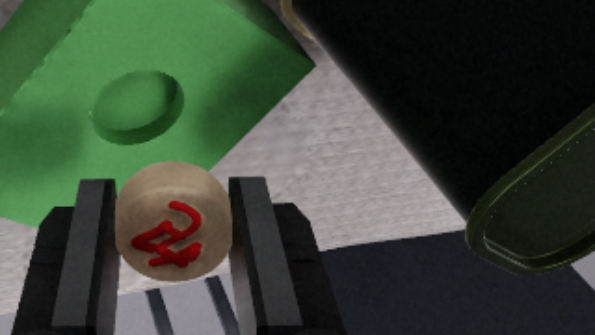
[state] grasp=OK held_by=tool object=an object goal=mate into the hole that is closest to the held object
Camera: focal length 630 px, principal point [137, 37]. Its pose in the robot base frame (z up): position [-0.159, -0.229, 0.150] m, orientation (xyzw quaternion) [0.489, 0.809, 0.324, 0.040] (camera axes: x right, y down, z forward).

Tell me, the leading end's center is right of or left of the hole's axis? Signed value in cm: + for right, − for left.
-0.05

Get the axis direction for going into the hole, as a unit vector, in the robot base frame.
[0.00, 0.00, -1.00]

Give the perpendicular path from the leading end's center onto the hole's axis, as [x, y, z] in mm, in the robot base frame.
[3.8, 5.0, 0.0]

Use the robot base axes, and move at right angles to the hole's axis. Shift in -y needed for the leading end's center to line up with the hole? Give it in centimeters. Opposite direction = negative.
-0.50

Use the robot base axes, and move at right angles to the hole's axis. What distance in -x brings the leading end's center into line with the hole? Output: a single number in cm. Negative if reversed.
-0.38

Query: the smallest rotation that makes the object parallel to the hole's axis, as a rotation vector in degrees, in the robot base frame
[-21, 3, 0]

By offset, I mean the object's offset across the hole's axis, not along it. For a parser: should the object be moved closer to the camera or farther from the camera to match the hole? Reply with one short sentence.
It should be moved farther from the camera.

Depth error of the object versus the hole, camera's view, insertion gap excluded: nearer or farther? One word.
nearer

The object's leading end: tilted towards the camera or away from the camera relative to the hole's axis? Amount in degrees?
away, 18°

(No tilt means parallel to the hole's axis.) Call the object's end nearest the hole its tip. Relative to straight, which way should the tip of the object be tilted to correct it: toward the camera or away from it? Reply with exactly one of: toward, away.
toward

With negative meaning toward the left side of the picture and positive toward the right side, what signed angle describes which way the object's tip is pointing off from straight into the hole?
+12°

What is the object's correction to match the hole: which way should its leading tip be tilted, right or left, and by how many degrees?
Left, 12 degrees

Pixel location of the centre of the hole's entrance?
[137, 109]

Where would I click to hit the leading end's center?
[172, 206]

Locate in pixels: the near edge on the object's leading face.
[158, 159]

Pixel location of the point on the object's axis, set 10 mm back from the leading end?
[173, 238]

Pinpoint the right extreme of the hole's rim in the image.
[183, 91]

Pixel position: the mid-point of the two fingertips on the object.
[174, 237]

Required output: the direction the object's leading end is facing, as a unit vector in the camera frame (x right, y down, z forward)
[0.04, -0.38, 0.93]

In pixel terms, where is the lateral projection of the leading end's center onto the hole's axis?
[181, 222]

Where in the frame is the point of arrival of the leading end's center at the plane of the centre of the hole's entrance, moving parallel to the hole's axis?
[129, 93]

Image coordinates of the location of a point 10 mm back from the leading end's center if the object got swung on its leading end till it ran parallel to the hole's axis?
[187, 245]
